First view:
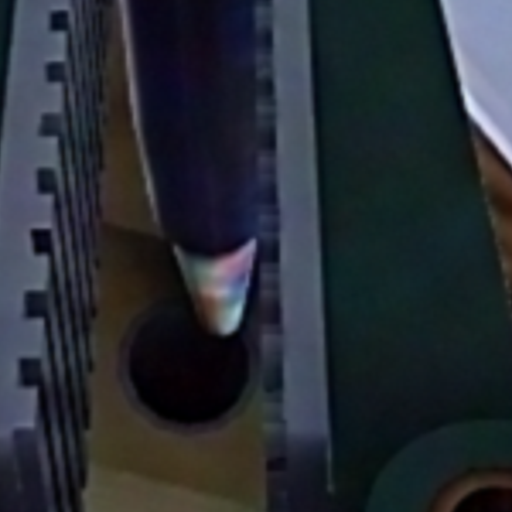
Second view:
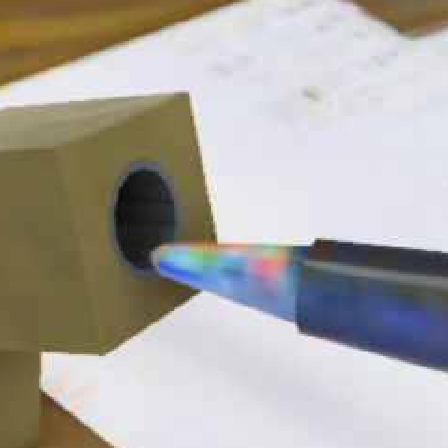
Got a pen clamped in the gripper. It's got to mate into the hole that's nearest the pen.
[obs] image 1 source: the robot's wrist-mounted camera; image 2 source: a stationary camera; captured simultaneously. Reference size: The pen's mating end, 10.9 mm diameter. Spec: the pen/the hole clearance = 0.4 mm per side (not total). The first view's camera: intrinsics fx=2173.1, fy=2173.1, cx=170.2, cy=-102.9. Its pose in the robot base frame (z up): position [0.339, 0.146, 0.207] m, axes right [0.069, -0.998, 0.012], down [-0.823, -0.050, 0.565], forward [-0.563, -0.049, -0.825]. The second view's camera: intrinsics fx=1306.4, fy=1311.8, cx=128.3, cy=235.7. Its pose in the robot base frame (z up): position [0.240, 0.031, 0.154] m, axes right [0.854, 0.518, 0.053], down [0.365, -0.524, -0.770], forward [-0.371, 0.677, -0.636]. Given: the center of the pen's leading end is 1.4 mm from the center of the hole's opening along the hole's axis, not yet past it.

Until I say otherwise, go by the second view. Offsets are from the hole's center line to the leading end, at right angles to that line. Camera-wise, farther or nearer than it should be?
Nearer

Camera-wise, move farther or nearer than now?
Farther

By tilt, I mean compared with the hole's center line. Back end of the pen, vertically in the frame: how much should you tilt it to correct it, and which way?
10°, up

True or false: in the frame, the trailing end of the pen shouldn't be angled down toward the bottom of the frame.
True

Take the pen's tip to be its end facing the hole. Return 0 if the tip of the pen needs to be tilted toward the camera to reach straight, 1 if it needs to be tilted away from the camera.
1
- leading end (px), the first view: x=221, y=329
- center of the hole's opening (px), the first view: x=188, y=363
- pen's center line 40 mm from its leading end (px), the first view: x=199, y=44
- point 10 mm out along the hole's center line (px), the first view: x=197, y=329
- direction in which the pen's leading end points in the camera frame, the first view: [0.06, 0.72, 0.69]
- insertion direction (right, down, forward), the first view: [-0.07, 0.50, 0.87]
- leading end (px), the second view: x=151, y=256
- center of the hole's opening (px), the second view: x=145, y=219
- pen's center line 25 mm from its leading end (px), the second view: x=371, y=297
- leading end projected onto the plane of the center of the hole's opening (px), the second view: x=140, y=256
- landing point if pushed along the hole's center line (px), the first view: x=219, y=334
